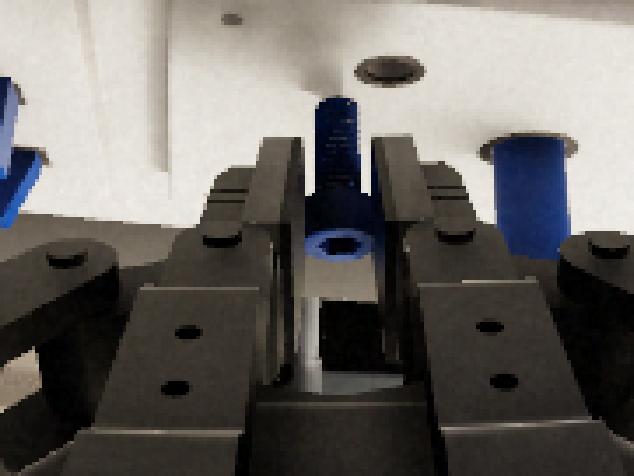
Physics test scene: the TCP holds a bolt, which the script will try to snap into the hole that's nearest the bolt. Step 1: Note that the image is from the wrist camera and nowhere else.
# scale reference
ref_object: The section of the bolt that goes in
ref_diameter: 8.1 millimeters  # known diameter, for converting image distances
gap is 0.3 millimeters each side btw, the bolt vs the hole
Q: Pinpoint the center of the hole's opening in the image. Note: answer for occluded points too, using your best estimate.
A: [390, 71]
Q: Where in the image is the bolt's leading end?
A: [336, 107]
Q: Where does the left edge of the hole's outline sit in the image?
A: [365, 71]
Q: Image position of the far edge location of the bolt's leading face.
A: [337, 119]
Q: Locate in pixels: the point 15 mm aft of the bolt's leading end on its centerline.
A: [337, 177]
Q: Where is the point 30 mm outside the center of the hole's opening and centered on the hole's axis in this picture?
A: [391, 235]
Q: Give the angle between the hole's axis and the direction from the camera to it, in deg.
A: 64
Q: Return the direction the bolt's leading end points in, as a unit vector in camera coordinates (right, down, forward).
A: [-0.02, -0.78, 0.63]
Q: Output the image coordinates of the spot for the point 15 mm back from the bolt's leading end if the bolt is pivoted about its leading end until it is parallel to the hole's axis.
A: [335, 184]
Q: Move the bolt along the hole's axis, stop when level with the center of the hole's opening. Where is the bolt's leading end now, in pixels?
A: [336, 90]
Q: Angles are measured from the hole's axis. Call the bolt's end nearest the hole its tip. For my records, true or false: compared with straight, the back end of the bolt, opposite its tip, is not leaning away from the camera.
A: True
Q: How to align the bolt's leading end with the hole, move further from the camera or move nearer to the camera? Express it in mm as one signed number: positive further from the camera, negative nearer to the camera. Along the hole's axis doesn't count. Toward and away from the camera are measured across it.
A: -8.0
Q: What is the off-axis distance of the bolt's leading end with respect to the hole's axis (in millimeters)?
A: 12.5
